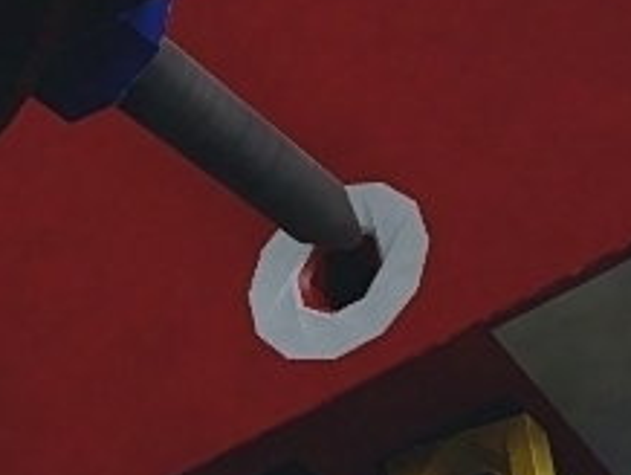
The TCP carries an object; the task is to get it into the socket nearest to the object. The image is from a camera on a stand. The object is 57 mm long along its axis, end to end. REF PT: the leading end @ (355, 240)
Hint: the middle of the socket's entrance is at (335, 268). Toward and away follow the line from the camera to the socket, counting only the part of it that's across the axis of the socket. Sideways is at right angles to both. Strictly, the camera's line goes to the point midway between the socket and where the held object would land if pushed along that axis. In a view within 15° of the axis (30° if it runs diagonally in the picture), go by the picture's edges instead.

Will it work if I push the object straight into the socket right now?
Not yet. Tilt the object's rear end 7° right and 6° towards the camera, pivoting on its leading end. Shift the object 3.1 mm left and 11.6 mm away from the camera. Then guide it straight in.
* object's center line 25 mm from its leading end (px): (135, 68)
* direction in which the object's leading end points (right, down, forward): [0.60, 0.41, 0.68]
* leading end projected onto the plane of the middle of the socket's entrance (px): (420, 311)
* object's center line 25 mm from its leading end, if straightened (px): (180, 50)
